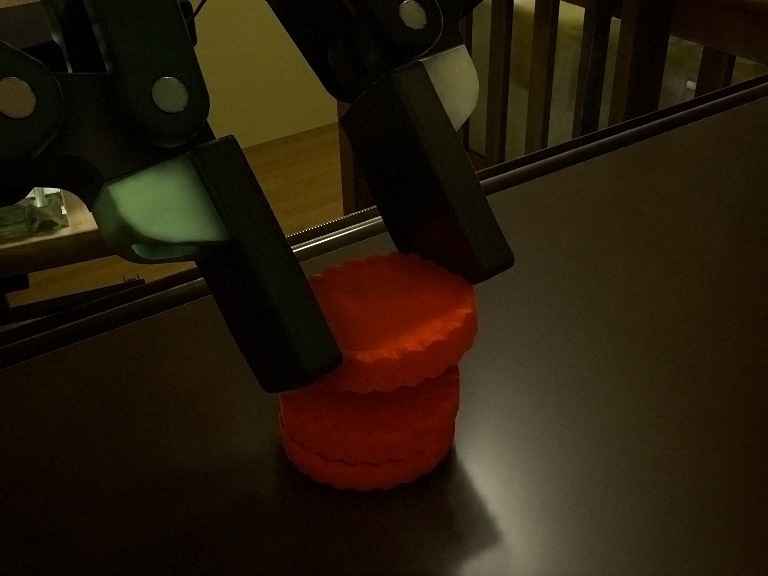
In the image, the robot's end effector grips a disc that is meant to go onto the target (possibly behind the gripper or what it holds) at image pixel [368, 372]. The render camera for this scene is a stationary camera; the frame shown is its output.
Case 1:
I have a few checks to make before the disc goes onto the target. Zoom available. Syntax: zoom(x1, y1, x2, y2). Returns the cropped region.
zoom(220, 206, 590, 576)
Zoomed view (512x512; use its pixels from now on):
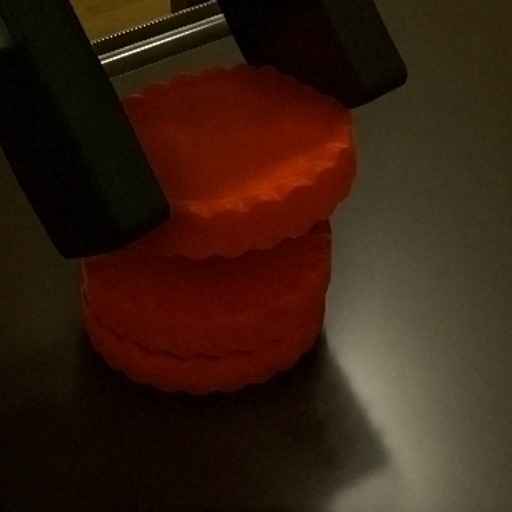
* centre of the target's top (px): (205, 230)
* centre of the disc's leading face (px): (225, 176)
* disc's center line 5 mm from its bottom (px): (219, 142)
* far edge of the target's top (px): (203, 157)
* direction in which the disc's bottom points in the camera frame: [0.14, 0.84, 0.52]
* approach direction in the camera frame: [0.03, 0.84, 0.54]
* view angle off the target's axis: 52°
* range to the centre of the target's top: 14.9 cm
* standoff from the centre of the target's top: 9.5 mm
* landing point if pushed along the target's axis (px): (227, 238)

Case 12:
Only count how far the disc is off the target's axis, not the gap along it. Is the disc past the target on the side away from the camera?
No

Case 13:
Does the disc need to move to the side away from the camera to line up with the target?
Yes

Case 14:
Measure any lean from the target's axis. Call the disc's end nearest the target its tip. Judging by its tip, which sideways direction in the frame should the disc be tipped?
Left

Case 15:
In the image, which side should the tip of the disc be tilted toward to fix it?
Left

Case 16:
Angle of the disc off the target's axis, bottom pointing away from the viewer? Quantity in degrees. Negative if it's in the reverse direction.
-1
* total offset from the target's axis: 3.2 mm
